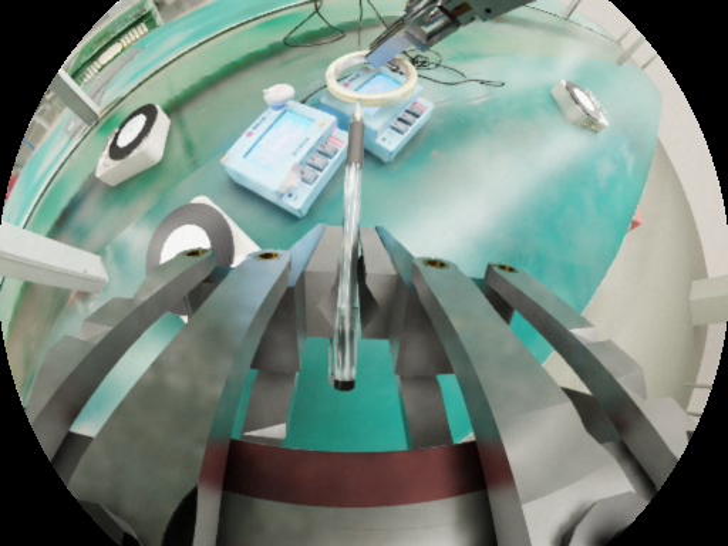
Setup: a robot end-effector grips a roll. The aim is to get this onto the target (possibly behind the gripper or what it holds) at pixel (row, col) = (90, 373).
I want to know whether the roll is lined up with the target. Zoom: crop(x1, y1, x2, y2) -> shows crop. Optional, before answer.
crop(240, 0, 450, 210)
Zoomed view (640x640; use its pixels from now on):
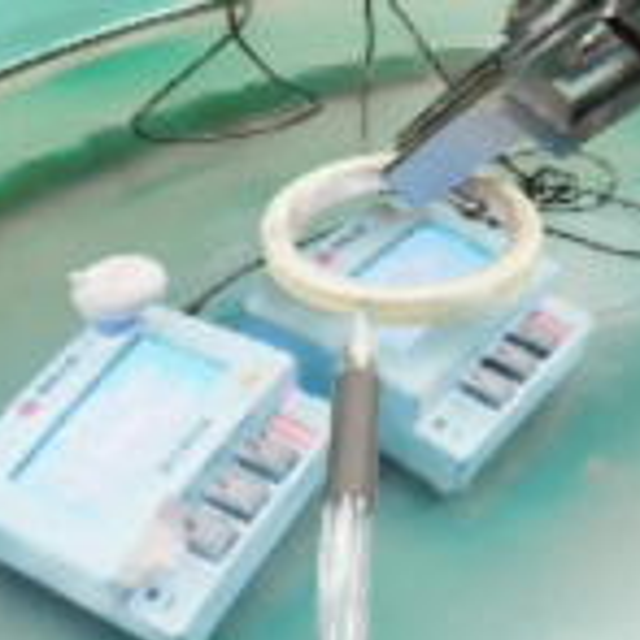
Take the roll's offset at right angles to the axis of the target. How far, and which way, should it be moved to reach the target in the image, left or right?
4.2 mm right
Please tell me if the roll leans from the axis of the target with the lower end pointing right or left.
right
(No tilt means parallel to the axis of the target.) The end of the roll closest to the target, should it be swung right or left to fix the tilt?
It should be swung left.
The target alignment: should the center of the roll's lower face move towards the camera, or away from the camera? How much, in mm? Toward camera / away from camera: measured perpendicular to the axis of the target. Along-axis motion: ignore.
Unclear from this view: probably between 5.0 mm towards and 7.0 mm away. I'd look again from closer, or from another side.
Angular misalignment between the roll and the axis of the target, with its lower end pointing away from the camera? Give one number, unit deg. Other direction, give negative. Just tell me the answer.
+1
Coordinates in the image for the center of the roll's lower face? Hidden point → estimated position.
(401, 242)
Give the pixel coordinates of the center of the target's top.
(408, 276)
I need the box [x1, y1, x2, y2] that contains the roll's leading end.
[266, 176, 537, 328]
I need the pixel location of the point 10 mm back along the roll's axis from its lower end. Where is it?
(400, 221)
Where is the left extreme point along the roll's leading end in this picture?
(267, 242)
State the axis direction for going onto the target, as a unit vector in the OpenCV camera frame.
[-0.08, 0.15, 0.99]
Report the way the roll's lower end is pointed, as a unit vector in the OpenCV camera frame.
[0.04, 0.15, 0.99]
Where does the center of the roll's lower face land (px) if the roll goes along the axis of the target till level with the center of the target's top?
(397, 271)
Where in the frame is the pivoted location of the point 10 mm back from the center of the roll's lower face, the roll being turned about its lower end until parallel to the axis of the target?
(404, 222)
